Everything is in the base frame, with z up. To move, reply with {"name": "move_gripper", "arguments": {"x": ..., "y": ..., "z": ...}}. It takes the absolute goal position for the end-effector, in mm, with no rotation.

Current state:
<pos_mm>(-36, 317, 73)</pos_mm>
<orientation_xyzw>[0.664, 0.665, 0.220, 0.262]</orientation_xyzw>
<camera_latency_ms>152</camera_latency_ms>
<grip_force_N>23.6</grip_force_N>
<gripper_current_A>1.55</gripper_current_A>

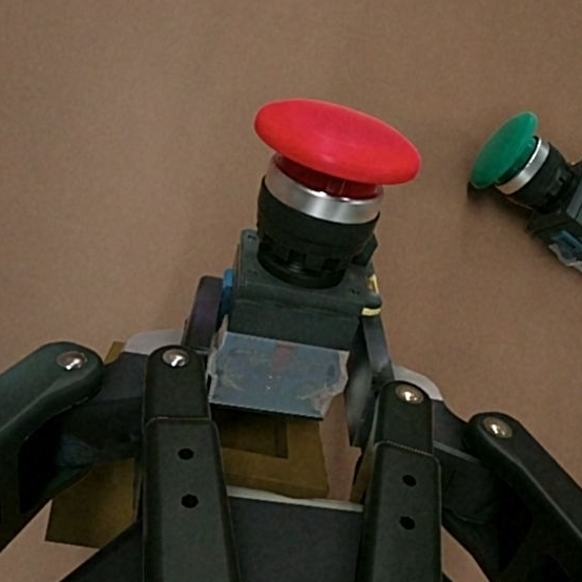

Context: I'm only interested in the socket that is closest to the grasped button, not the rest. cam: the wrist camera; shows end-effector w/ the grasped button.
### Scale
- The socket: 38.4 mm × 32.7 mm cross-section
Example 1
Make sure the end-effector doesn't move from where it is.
{"name": "move_gripper", "arguments": {"x": -36, "y": 317, "z": 73}}
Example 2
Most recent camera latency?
152 ms
